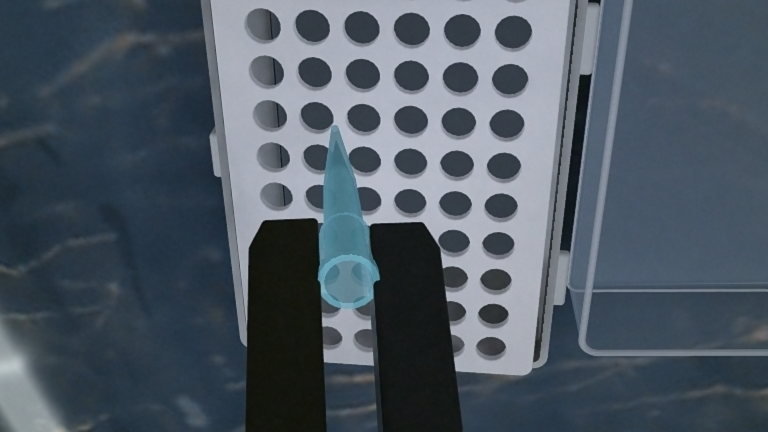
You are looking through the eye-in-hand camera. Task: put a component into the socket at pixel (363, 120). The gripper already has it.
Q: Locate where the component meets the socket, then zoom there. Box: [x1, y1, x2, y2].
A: [250, 60, 400, 210]
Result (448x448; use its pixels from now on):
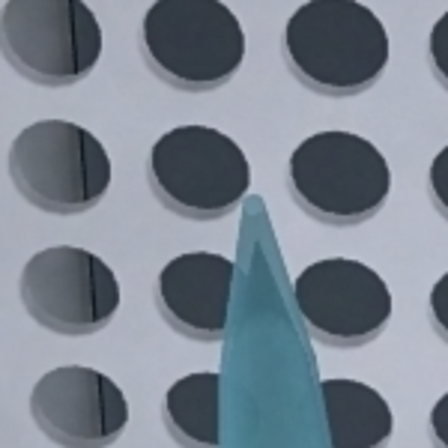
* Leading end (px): [253, 204]
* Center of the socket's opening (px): [338, 179]
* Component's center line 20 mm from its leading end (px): [262, 302]
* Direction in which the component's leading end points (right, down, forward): [-0.08, -0.42, 0.90]
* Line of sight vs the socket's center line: 26.6 degrees
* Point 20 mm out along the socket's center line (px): [300, 305]
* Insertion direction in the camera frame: [0.11, -0.52, 0.85]
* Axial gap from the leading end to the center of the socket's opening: 3.8 mm
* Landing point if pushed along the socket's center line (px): [261, 181]
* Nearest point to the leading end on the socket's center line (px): [331, 202]
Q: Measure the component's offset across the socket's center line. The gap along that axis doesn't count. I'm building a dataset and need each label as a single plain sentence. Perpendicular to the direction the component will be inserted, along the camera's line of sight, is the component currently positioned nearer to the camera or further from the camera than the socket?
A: It is positioned further from the camera.
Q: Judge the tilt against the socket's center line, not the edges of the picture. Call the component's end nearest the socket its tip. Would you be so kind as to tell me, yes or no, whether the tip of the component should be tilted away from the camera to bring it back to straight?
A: No
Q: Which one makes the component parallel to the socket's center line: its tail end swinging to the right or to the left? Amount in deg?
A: 8.3 degrees left
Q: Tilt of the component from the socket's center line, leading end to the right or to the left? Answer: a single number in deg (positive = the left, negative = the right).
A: 8.3
